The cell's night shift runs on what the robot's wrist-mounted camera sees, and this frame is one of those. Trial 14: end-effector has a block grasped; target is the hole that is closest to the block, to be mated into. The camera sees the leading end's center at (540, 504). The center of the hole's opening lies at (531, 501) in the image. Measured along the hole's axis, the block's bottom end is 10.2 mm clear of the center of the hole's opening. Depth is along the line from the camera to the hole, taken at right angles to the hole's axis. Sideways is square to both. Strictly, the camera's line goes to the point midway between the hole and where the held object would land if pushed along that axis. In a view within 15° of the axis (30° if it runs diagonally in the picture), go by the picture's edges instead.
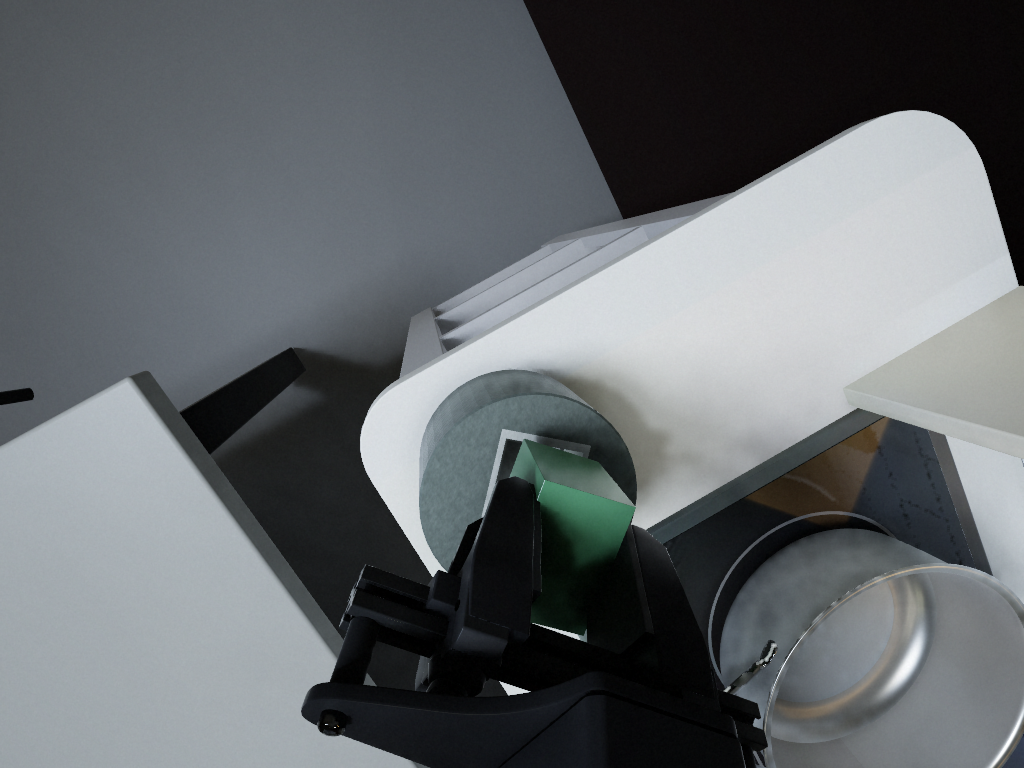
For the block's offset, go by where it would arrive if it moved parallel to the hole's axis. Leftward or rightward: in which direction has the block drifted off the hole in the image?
Rightward
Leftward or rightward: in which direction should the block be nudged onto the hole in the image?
Leftward
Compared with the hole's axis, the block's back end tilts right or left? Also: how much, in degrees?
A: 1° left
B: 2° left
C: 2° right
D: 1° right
B
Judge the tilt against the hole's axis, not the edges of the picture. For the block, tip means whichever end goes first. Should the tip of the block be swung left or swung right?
It should be swung left.
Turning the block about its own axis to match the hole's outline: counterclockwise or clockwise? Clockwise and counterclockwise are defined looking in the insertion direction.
counterclockwise
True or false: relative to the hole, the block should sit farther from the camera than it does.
True
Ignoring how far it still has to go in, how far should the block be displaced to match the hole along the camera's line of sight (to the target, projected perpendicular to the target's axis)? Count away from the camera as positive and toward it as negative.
+2.1 mm
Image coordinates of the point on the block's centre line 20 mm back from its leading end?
(552, 532)
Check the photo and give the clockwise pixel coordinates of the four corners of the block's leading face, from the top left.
(523, 438), (598, 461), (556, 568), (483, 547)
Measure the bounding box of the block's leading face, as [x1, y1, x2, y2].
[483, 438, 598, 568]
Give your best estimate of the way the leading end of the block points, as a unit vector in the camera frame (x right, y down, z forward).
[-0.12, -0.20, 0.97]
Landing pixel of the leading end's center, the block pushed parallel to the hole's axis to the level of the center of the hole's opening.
(534, 493)
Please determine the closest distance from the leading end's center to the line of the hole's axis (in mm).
3.1
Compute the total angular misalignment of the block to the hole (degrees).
2
